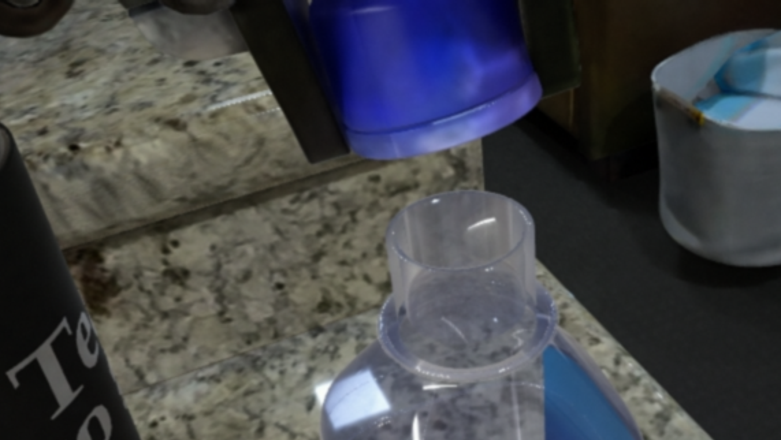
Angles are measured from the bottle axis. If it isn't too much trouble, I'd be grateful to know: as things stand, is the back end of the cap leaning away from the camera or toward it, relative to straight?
Away
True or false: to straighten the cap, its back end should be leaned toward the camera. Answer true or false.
true
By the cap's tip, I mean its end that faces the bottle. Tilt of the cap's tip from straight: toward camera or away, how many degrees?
Toward, 11°
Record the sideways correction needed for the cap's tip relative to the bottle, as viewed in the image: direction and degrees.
Left, 11°
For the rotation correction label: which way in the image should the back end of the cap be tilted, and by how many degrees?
Right, 11°
